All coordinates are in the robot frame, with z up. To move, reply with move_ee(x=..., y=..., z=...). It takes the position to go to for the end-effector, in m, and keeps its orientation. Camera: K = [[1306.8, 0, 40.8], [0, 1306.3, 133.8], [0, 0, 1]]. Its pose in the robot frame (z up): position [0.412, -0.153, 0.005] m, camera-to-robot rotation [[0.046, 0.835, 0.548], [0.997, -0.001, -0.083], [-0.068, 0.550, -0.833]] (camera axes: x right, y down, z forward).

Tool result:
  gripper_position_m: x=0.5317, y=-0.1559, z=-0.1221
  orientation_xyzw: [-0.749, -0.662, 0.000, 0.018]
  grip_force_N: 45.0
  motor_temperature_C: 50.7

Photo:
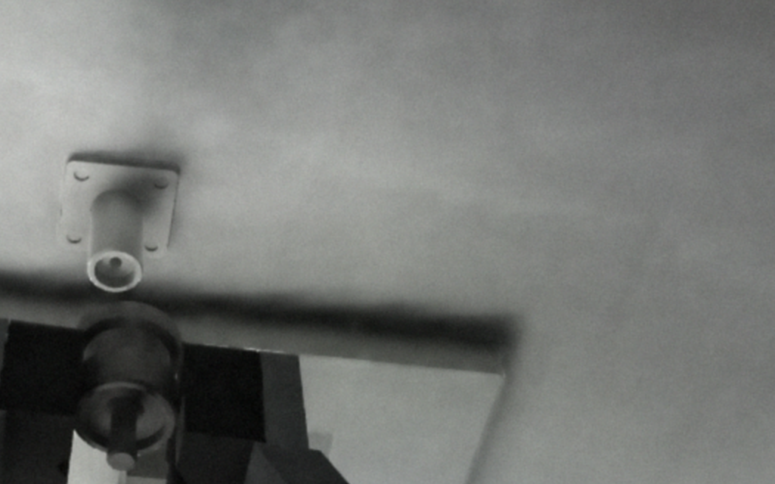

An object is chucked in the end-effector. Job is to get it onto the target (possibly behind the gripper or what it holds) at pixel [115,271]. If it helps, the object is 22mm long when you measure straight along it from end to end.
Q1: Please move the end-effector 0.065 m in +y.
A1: move_ee(x=0.5317, y=-0.0909, z=-0.1221)
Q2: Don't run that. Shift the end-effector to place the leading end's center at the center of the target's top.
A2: move_ee(x=0.5342, y=-0.1580, z=-0.1399)
